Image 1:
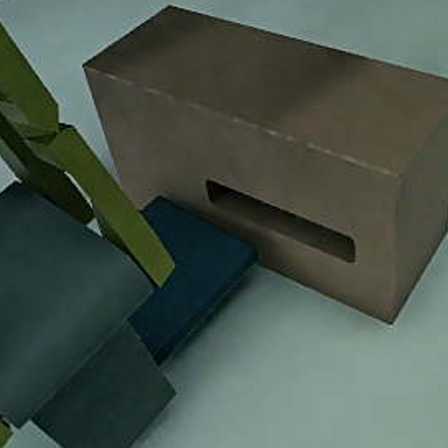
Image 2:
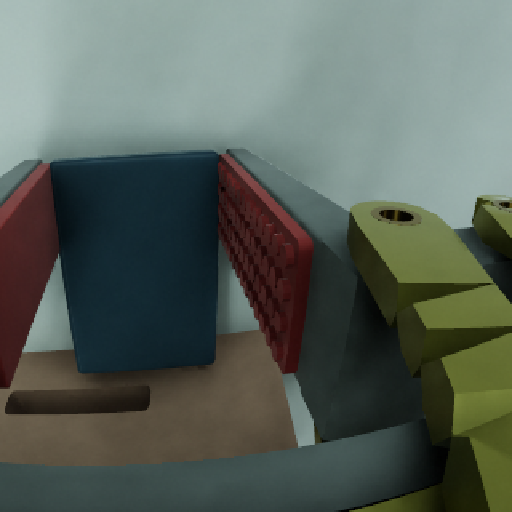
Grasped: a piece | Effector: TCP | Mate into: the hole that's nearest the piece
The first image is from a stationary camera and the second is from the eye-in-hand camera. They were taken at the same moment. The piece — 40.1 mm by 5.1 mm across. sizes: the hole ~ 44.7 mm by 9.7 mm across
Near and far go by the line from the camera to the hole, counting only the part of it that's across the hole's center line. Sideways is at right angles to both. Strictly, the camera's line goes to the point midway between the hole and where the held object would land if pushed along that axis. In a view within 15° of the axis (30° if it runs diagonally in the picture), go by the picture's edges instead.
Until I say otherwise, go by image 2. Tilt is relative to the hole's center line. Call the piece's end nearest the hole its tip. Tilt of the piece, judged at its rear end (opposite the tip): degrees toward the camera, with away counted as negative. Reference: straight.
-4.3°
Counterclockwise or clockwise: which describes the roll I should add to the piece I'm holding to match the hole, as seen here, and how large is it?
Clockwise, 6.7°.
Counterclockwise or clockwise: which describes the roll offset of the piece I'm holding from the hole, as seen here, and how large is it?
Counterclockwise, 6.7°.
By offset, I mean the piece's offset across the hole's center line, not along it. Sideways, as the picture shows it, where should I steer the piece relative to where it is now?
Further left
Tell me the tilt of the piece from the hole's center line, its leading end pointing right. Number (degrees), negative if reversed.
-9.5
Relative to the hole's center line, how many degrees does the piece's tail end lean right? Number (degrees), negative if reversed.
9.5
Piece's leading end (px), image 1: [207, 223]
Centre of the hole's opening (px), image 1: [276, 219]
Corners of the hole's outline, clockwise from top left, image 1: [204, 177], [355, 238], [355, 265], [209, 203]
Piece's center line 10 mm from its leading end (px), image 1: [182, 248]
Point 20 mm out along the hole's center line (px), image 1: [230, 274]
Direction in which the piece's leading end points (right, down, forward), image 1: [0.63, -0.62, 0.46]
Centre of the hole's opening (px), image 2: [74, 401]
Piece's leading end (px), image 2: [146, 366]
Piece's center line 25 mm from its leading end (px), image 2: [141, 293]
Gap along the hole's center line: 3.2 mm
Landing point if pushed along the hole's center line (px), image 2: [148, 373]
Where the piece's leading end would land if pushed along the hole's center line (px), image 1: [214, 215]
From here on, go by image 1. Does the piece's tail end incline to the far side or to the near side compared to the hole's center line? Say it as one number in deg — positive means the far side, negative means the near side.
10.2
